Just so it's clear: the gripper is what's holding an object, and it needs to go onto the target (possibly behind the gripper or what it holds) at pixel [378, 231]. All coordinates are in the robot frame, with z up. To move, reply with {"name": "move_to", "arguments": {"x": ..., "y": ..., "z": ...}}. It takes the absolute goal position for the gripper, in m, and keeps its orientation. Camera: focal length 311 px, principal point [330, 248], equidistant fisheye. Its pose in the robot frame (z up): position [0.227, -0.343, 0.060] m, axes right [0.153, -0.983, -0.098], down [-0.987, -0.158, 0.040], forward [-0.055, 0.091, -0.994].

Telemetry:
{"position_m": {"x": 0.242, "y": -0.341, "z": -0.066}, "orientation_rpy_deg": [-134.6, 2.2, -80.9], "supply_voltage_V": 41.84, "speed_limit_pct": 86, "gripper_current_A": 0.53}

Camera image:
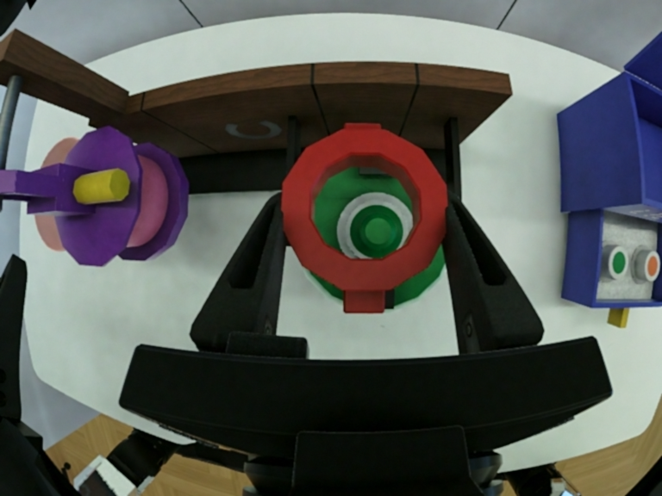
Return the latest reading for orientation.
[-134.6, 2.2, -80.9]
